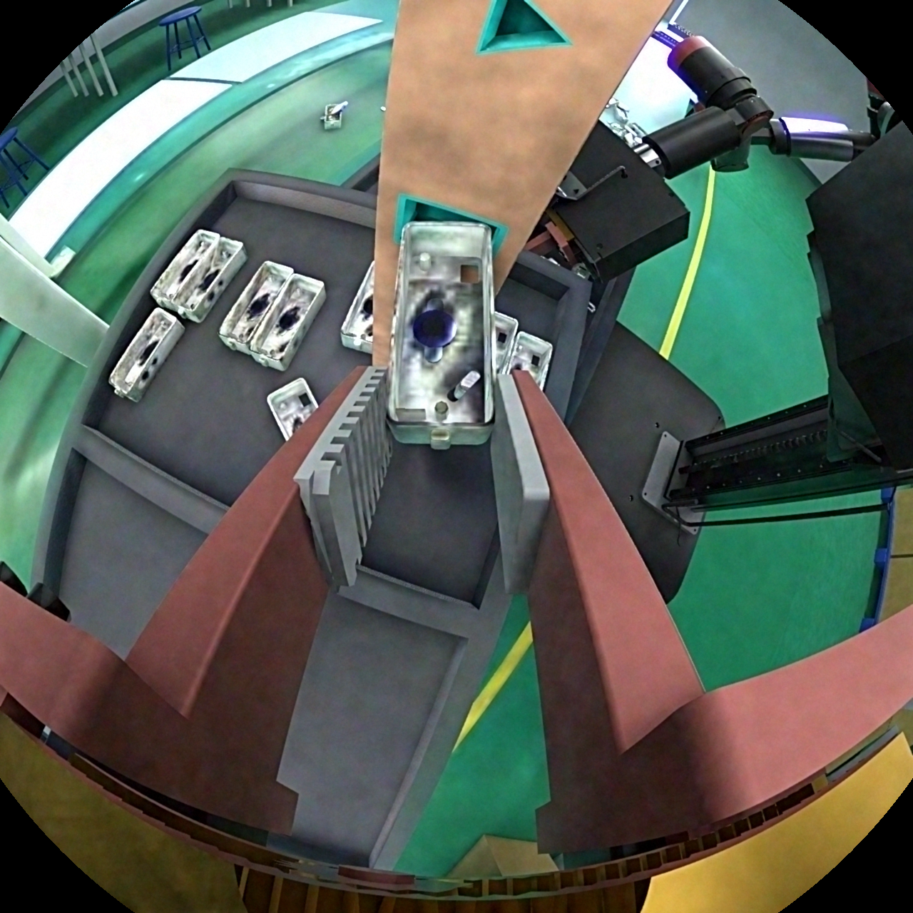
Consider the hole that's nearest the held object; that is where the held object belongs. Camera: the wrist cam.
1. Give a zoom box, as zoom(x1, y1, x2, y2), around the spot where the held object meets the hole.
zoom(220, 150, 570, 500)
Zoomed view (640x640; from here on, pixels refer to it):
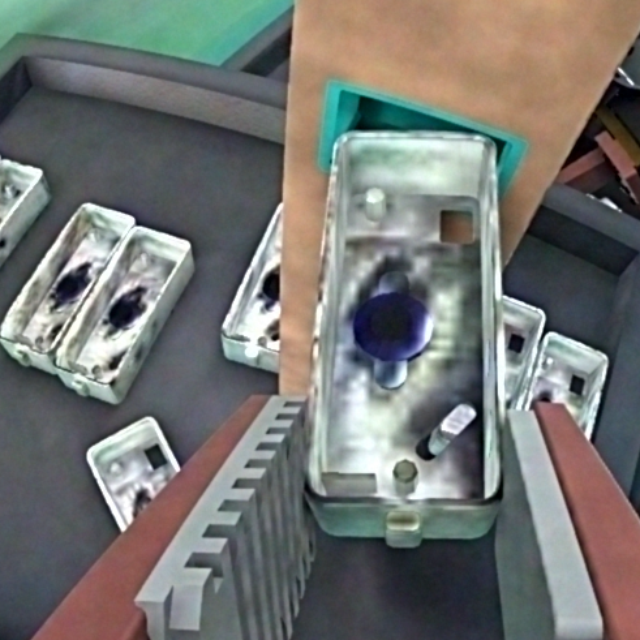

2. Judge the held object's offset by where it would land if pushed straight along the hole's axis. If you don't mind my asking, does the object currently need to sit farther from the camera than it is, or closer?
farther

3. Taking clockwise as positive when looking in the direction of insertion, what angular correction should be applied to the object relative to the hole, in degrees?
10°

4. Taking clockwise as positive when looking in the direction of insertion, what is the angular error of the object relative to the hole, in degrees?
-10°

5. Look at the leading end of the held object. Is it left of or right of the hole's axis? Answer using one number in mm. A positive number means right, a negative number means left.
0.3
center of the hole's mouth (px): (415, 154)
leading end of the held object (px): (415, 157)
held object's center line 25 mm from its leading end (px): (410, 289)
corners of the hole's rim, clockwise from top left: (340, 89), (513, 143), (481, 215), (329, 167)
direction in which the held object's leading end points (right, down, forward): [0.01, -0.98, 0.21]
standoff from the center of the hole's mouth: 1.4 mm
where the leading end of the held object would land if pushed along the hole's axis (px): (418, 152)
